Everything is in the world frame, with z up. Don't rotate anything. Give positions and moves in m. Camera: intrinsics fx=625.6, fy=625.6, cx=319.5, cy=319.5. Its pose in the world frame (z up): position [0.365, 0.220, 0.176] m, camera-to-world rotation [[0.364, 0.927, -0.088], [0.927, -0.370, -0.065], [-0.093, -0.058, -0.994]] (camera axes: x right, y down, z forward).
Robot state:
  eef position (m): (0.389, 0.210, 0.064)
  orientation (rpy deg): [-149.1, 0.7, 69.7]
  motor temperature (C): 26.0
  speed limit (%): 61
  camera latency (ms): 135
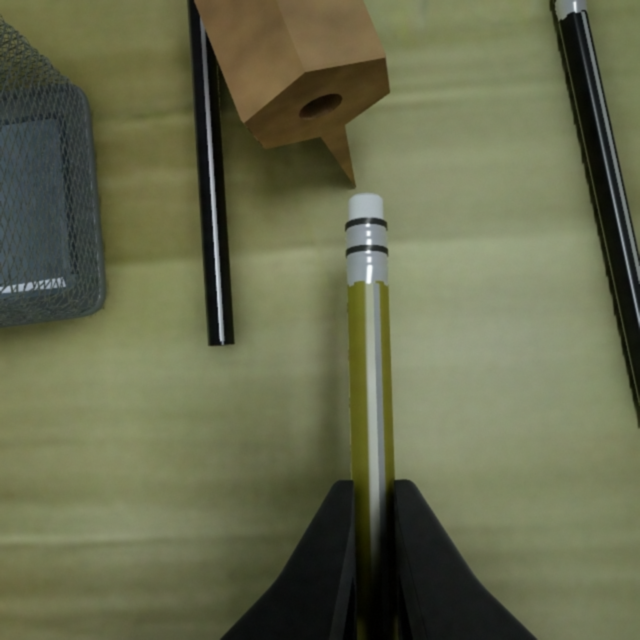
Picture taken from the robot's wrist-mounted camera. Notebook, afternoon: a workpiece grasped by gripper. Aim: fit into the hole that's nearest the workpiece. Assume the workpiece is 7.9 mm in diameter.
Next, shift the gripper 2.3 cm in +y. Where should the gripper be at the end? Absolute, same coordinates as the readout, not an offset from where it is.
(0.389, 0.233, 0.064)
